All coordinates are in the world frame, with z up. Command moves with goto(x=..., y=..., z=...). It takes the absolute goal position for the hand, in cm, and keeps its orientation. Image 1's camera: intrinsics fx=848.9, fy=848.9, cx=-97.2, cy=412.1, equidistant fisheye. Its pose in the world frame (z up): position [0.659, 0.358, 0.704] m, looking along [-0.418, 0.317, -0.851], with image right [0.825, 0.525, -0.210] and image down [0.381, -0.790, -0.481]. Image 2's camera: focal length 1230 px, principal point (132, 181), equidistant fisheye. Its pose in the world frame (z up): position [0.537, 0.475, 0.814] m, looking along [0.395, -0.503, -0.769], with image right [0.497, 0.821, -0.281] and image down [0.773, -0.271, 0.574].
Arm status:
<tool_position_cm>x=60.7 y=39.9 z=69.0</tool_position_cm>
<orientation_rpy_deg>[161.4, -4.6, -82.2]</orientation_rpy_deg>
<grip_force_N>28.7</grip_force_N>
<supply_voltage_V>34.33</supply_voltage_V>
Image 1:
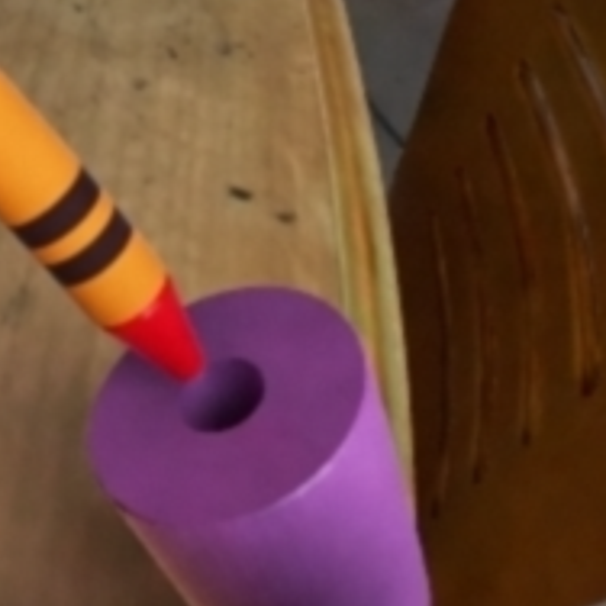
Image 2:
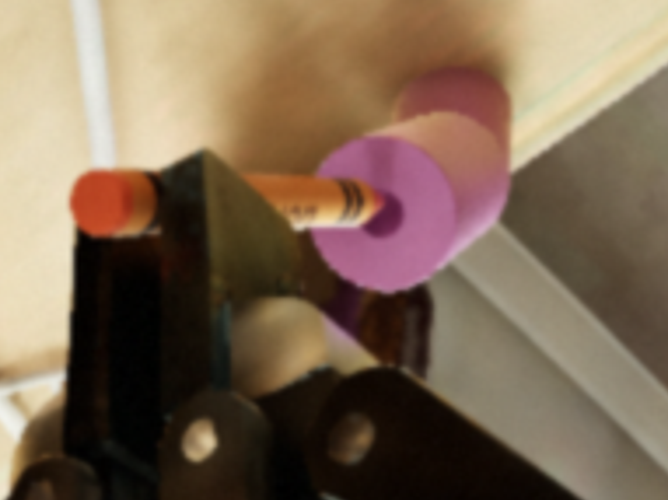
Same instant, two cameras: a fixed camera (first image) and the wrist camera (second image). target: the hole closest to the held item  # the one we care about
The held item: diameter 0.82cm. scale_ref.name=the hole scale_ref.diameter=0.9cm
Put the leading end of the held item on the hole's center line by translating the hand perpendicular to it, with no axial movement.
goto(x=60.9, y=39.8, z=69.1)
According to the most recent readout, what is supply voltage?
34.33 V
